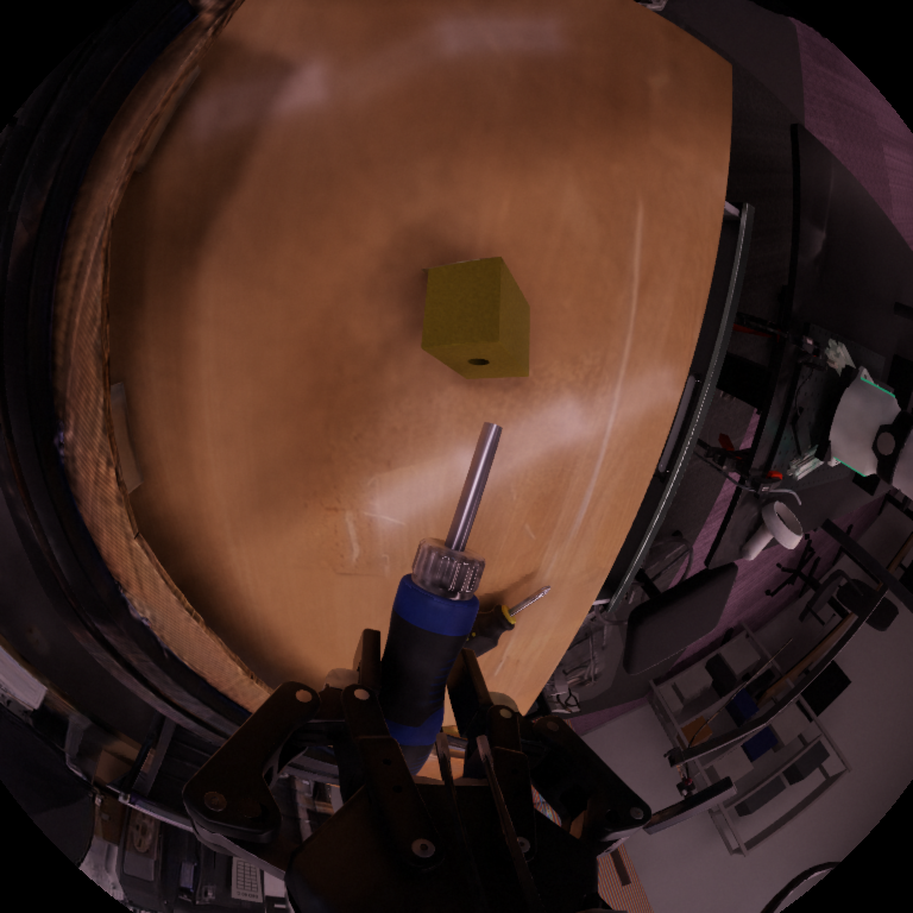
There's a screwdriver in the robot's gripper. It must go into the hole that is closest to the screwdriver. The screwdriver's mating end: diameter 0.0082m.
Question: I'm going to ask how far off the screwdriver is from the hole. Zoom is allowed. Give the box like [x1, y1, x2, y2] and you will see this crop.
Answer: [400, 320, 590, 510]
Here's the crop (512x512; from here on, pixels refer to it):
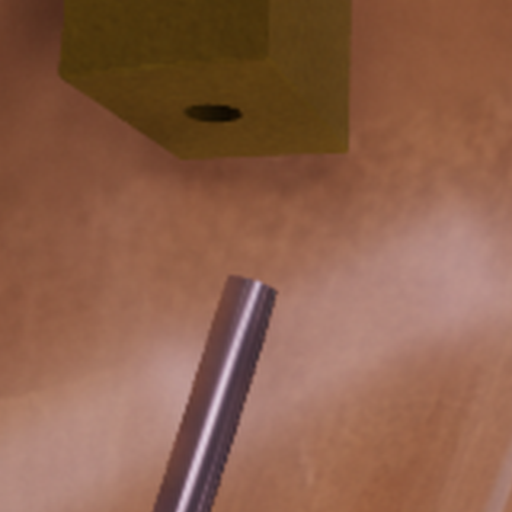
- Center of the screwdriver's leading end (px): [252, 283]
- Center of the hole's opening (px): [212, 113]
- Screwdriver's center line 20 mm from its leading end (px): [212, 412]
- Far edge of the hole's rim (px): [213, 122]
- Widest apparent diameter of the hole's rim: 60 px
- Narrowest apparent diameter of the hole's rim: 18 px
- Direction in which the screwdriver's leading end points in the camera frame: [0.30, -0.95, 0.05]
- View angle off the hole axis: 72.2°
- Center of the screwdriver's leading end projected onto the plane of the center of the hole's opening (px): [260, 113]
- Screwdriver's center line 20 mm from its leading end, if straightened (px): [245, 418]
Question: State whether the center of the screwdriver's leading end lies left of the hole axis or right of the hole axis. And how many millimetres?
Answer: Right, 7.3 mm
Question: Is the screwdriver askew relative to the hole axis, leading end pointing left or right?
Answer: Right
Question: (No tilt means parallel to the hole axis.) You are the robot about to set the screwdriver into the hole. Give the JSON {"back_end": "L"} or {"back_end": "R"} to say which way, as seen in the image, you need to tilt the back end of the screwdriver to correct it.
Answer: {"back_end": "R"}
